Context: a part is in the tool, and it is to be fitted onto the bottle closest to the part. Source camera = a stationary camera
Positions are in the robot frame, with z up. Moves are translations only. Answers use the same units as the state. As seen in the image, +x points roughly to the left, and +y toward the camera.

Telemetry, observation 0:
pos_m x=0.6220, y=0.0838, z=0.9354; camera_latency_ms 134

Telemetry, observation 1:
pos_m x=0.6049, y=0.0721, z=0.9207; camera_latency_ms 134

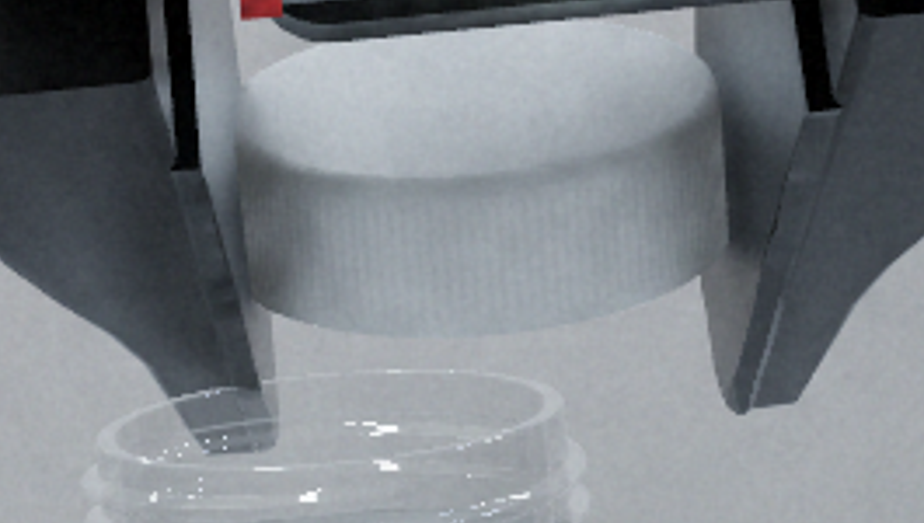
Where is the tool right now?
x=0.6049, y=0.0721, z=0.9207
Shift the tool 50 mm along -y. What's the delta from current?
x=0.0000, y=-0.0500, z=0.0000
